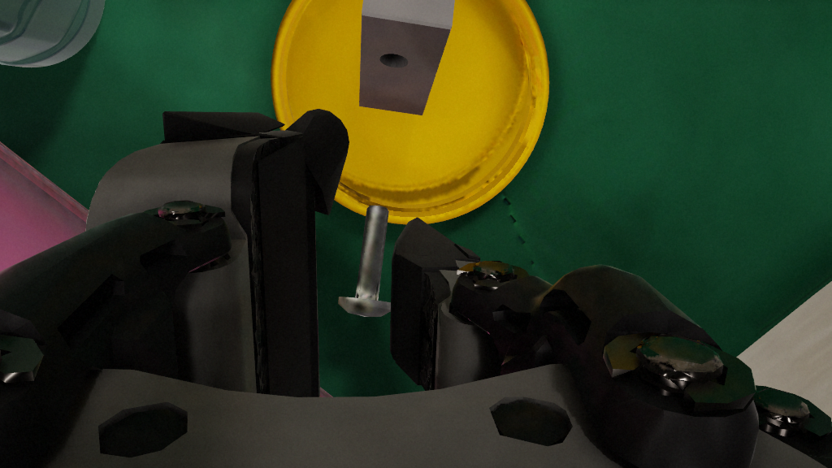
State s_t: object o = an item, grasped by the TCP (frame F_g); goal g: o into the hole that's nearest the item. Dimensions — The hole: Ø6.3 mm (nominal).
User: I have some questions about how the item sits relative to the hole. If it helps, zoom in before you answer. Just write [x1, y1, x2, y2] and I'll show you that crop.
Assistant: [130, 0, 590, 460]
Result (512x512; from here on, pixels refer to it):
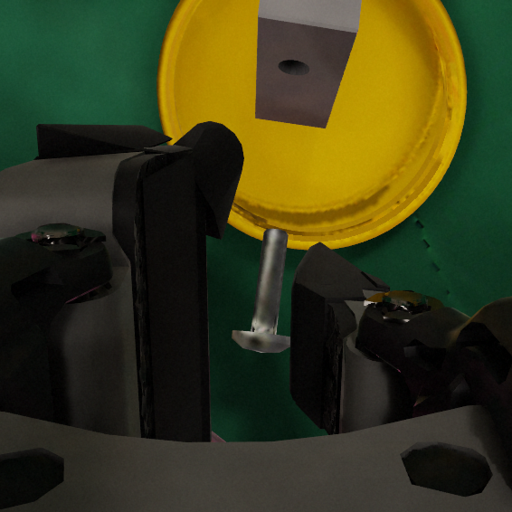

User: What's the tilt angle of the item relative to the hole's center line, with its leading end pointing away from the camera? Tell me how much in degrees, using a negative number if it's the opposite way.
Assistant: -1

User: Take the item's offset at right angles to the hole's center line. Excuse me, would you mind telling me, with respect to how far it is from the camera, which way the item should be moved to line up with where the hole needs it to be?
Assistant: Nearer the camera

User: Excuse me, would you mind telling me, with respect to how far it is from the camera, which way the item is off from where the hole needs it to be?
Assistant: Too far from the camera

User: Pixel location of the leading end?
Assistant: [276, 231]

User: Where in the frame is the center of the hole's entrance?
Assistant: [293, 67]

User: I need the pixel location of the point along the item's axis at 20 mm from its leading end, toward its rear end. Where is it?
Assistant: [263, 335]

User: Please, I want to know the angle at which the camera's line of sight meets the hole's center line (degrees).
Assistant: 63°

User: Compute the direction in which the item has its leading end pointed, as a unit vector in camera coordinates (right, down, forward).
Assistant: [0.11, -0.98, 0.16]

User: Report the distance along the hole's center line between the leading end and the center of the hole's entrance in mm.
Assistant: 33 mm

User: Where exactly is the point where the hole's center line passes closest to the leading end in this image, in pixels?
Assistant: [273, 228]

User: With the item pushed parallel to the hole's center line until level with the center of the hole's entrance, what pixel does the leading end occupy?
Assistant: [296, 71]

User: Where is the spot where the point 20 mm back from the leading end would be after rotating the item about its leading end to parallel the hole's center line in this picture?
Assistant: [263, 335]
